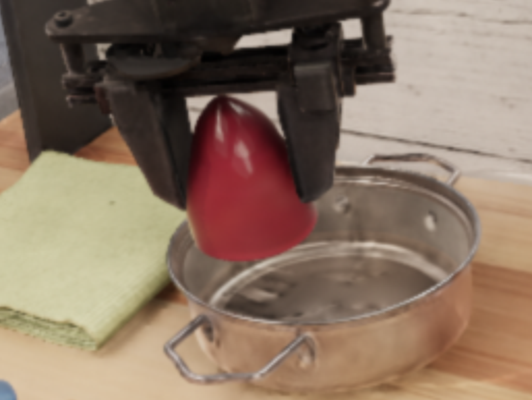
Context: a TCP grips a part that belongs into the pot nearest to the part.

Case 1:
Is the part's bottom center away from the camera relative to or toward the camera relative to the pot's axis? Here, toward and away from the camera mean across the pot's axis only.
Away

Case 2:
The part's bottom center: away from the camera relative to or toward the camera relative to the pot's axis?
Away

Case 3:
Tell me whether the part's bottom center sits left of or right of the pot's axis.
Left

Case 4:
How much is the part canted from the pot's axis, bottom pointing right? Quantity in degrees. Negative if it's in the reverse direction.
+1

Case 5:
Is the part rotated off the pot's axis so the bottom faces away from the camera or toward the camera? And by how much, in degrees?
Away, 5°

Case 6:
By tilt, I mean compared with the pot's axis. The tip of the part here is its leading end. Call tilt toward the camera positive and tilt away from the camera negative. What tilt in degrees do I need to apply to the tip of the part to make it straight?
+5°

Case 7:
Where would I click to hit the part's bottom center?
(254, 225)

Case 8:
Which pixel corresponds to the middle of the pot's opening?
(318, 237)

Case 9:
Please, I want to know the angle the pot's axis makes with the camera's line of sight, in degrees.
60°

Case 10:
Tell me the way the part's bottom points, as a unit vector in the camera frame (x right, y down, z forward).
[0.23, 0.85, 0.47]

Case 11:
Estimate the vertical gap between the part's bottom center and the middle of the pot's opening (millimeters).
2.4 mm

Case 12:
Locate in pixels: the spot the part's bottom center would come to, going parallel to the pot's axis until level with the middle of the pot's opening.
(255, 231)

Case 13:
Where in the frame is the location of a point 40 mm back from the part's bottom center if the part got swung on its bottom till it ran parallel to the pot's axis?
(235, 112)

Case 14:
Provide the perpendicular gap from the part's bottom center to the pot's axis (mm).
21.5 mm
